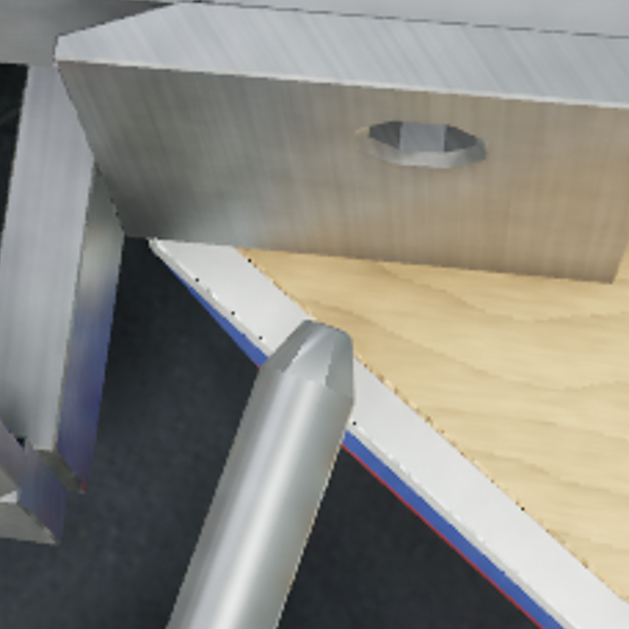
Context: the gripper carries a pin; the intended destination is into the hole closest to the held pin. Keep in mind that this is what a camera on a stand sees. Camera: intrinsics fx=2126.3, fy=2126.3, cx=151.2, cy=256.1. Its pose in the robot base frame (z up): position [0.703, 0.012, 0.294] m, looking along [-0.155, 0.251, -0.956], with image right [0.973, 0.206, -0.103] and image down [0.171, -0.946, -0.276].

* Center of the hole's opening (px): (421,144)
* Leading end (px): (328,327)
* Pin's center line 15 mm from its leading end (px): (267,500)
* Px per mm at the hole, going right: 11.9
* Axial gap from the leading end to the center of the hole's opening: 17.4 mm
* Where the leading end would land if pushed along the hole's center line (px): (352,127)
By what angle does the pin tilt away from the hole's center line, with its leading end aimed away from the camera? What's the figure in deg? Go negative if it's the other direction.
-7
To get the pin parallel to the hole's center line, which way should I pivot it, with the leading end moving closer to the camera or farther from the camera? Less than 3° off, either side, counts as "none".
Farther
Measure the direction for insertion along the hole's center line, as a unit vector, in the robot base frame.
[-0.07, 1.00, 0.01]
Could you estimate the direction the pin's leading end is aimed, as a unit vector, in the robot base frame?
[0.16, 0.98, 0.11]
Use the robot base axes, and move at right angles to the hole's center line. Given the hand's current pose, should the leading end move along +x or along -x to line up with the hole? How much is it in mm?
5.8 mm +x
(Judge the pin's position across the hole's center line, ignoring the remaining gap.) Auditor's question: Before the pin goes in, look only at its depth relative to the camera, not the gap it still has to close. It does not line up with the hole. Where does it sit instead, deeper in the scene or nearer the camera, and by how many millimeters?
Nearer the camera, 2.4 mm
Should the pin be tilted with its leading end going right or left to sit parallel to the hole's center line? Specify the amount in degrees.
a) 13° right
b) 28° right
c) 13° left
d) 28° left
c
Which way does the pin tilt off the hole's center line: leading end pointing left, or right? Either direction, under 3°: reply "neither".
Right
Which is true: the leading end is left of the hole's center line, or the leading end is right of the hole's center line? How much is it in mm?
5.9 mm left
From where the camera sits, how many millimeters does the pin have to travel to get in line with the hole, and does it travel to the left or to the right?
5.9 mm, to the right
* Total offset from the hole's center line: 6.4 mm
